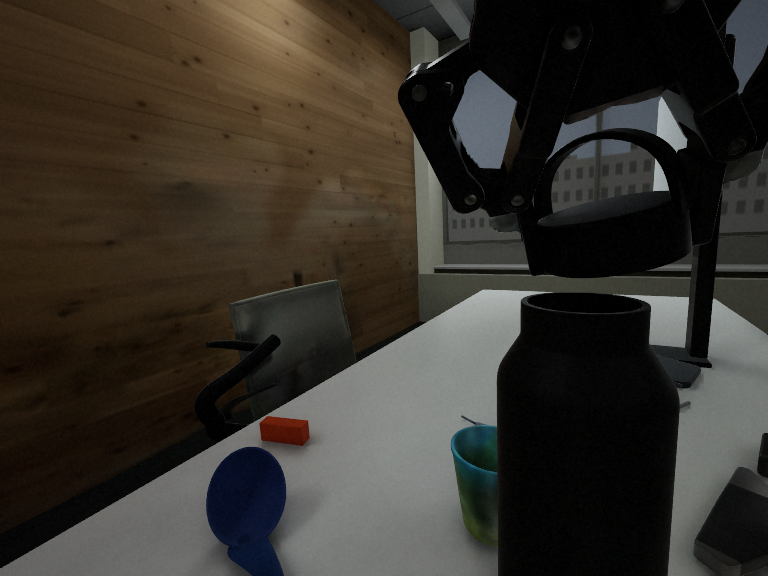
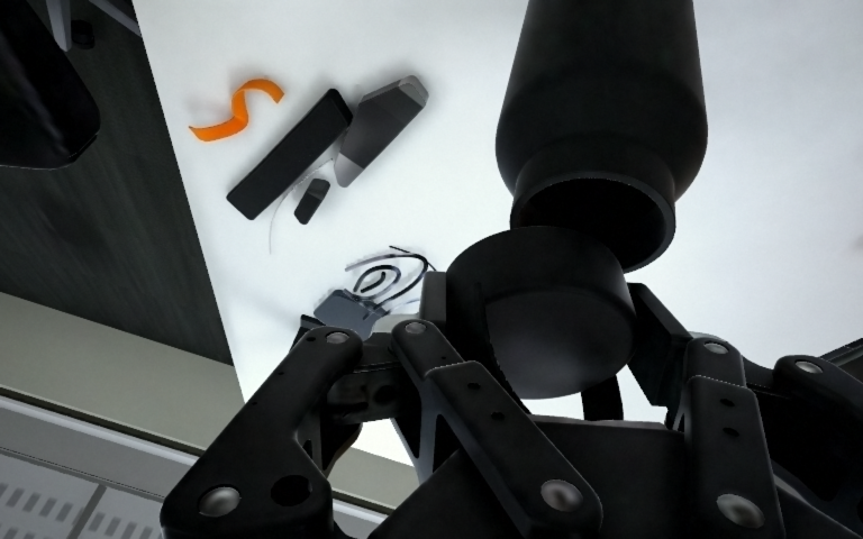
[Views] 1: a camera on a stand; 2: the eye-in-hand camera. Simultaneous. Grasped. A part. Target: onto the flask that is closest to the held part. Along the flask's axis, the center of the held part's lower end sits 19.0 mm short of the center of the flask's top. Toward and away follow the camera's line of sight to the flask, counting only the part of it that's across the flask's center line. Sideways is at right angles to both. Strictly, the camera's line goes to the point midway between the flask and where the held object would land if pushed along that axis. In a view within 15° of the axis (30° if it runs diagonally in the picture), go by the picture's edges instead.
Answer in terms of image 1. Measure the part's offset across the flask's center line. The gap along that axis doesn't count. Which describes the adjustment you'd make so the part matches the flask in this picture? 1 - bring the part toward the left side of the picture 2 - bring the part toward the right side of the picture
1
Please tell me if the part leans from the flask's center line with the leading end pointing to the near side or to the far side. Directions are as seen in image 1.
far side
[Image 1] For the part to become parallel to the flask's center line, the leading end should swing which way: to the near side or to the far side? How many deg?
near side, 11 deg
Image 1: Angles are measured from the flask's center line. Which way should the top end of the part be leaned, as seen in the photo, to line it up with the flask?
Right
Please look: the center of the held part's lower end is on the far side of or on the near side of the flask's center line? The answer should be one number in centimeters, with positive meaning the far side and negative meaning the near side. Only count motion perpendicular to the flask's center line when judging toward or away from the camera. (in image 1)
+1.7
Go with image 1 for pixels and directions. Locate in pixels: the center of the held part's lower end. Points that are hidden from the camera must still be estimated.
(609, 257)
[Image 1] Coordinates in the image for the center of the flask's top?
(580, 301)
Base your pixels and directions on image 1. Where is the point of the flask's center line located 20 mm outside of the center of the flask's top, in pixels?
(582, 258)
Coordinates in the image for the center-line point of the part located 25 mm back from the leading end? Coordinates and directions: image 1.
(602, 205)
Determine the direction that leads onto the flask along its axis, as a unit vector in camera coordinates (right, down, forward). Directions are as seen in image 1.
[0.05, 0.99, 0.15]
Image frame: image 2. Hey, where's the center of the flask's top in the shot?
(588, 230)
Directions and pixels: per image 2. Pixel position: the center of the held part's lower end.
(529, 292)
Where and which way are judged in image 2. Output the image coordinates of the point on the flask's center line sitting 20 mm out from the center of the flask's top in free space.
(584, 279)
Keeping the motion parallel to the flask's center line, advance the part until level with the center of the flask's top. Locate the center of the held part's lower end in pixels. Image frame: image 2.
(536, 249)
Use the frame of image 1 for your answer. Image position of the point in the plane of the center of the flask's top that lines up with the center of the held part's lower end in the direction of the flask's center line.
(608, 295)
